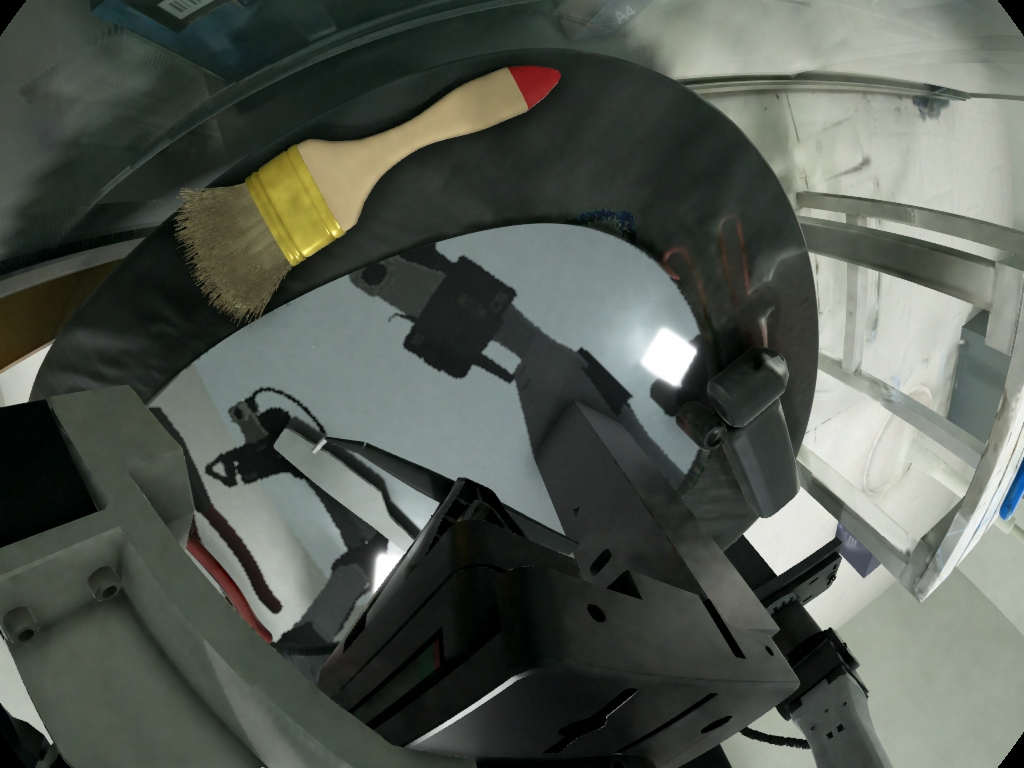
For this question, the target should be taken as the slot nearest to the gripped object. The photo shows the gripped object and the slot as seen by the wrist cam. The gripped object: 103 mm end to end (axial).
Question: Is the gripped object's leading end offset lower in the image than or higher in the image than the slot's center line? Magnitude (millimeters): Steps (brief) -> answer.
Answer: Leading end at [573, 549], slot at [600, 562]
Gap along the axis ≈ 12.6 mm
Pushed straight in, it lands at [597, 555]
Its miss has a component of 5.9 px toward the top of the picture
Scale that way ≈ 2.43 px/mm
Offset = 5.9 / 2.43 = 2.4 mm
So: 2.4 mm higher
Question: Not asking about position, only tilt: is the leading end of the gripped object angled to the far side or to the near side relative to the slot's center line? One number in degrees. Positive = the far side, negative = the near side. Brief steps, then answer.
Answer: Leading end at [573, 549]
50 mm back along its center line: [464, 501]
If it were straight, that would be at [458, 513]
The difference has a component of 1.0 px to the near side
At about 1.02 px/mm, that's 1.0 / 1.02 = 1.0 mm
Its rear end leans asin(1.0 / 50) = 1° that way, so its leading end points to the far side
So: 1
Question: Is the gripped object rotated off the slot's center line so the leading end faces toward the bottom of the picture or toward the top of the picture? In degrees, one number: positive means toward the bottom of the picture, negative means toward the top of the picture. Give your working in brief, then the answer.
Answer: Leading end at [573, 549]
50 mm back along its center line: [464, 501]
If it were straight, that would be at [458, 513]
The difference has a component of 13.4 px toward the top of the picture
At about 2.89 px/mm, that's 13.4 / 2.89 = 4.6 mm
Its rear end leans asin(4.6 / 50) = 5° that way, so its leading end points toward the bottom of the picture
So: 5
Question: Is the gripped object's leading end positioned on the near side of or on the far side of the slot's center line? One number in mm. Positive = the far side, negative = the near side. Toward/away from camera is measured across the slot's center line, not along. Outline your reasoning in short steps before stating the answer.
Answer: Leading end at [573, 549], slot at [600, 562]
Gap along the axis ≈ 12.6 mm
Pushed straight in, it lands at [597, 555]
Its miss has a component of 5.1 px to the far side
Scale that way ≈ 1.56 px/mm
Offset = 5.1 / 1.56 = 3.3 mm
So: 3.3
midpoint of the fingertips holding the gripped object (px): [466, 498]
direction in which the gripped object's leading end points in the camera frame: [0.80, 0.50, 0.33]
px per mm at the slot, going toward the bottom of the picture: 2.4
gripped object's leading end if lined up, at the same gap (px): [576, 556]
